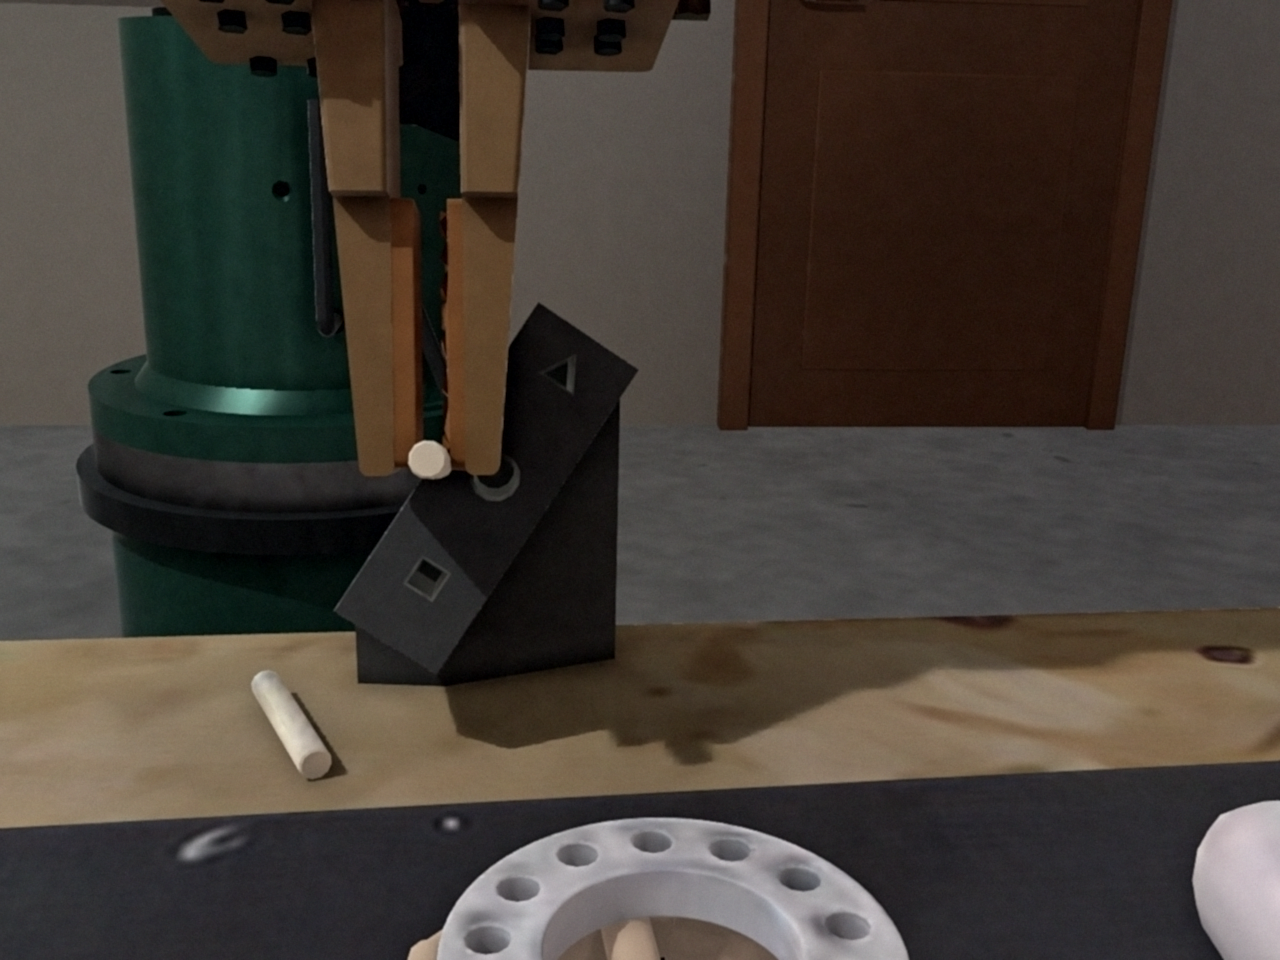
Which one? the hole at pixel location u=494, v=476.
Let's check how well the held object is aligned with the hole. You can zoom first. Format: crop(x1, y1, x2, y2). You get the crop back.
crop(300, 320, 570, 590)
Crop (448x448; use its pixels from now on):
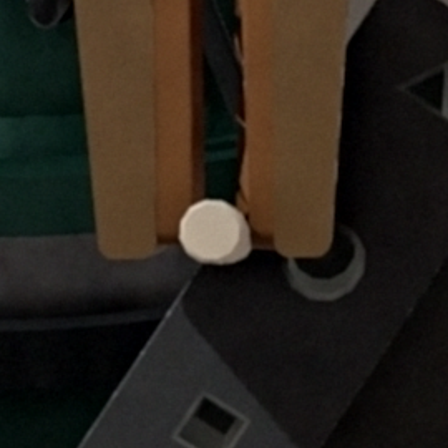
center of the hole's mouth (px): [323, 259]
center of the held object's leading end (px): [227, 235]
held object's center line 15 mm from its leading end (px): [217, 233]
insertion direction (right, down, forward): [-0.11, -0.08, 0.99]
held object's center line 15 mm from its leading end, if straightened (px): [219, 248]
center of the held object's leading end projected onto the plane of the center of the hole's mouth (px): [227, 234]

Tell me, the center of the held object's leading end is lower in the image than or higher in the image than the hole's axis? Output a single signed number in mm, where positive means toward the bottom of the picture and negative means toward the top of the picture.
-2.2

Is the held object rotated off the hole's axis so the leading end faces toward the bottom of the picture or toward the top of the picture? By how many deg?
5 deg down

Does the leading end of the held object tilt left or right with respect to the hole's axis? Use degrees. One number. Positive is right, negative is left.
0

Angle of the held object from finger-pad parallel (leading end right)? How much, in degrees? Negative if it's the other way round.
0
